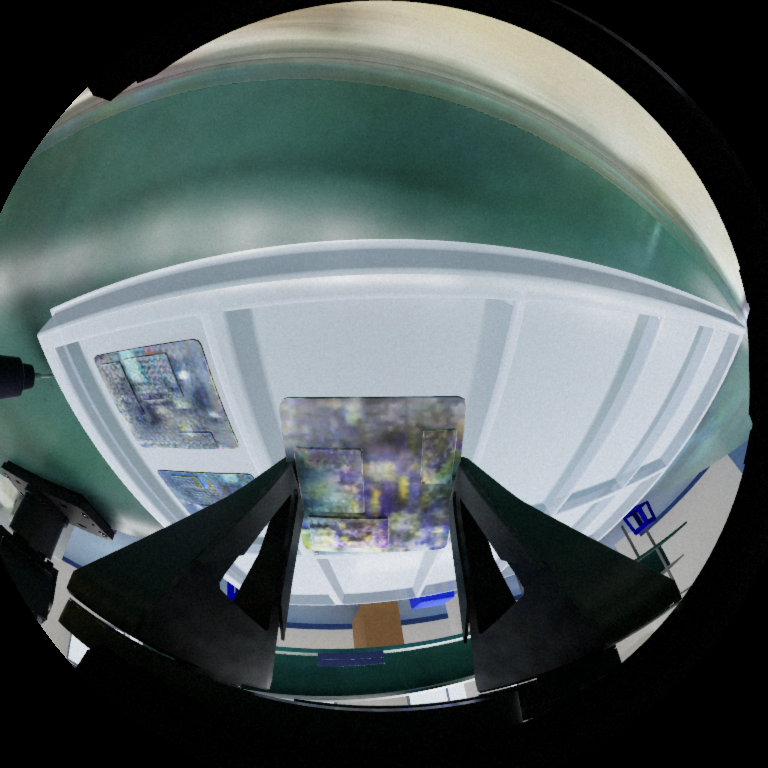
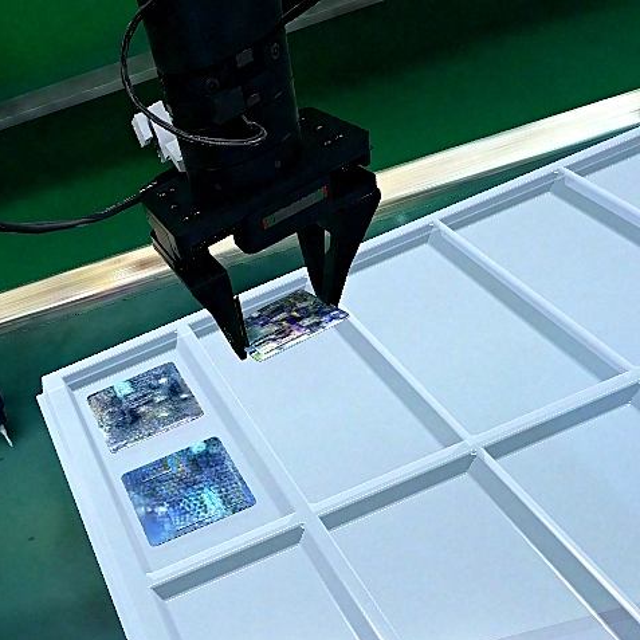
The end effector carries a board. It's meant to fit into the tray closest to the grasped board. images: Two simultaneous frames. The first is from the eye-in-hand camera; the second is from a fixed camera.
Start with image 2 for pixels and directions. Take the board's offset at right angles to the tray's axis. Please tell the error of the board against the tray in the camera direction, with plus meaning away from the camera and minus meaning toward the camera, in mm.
+23.2 mm

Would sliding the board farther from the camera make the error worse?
Yes

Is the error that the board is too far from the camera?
Yes

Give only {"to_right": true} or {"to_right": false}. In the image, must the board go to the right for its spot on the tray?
{"to_right": true}

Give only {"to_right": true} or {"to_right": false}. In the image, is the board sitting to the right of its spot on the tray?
{"to_right": false}

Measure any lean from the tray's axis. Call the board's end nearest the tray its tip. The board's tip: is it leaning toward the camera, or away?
toward

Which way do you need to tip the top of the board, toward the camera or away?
toward

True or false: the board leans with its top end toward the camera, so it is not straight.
False

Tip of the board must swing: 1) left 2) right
1

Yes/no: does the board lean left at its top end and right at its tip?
yes

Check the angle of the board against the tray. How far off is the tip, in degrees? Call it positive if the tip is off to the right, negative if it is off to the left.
+14°
